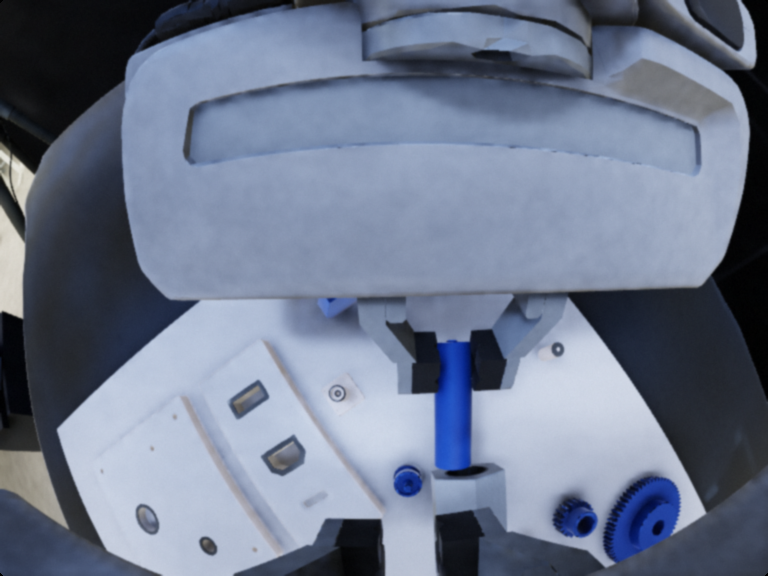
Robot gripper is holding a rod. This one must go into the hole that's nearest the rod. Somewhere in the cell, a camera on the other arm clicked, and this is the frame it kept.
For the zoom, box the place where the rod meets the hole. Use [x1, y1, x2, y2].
[380, 330, 560, 510]
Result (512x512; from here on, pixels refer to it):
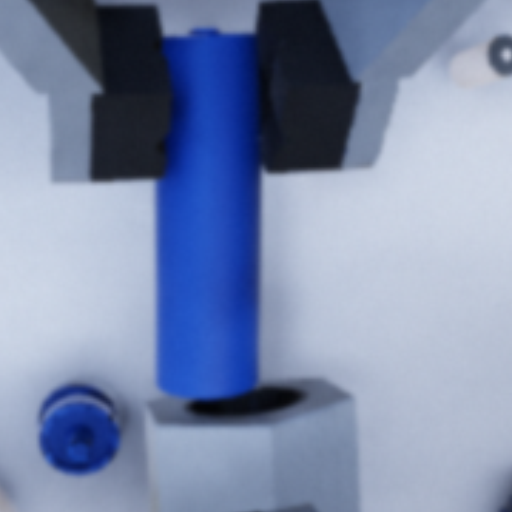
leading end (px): [206, 384]
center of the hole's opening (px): [245, 401]
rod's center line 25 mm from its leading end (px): [208, 214]
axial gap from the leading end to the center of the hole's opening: 4.1 mm
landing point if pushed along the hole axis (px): [208, 411]
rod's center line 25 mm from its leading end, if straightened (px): [193, 212]
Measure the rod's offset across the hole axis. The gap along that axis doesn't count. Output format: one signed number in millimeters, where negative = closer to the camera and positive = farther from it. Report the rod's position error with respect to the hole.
-4.6
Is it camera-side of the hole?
Yes.
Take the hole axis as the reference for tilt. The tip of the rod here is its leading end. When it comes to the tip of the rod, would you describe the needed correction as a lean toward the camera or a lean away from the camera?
Toward
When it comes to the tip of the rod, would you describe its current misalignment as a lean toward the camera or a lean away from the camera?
Away
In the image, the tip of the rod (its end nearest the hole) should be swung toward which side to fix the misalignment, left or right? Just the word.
right
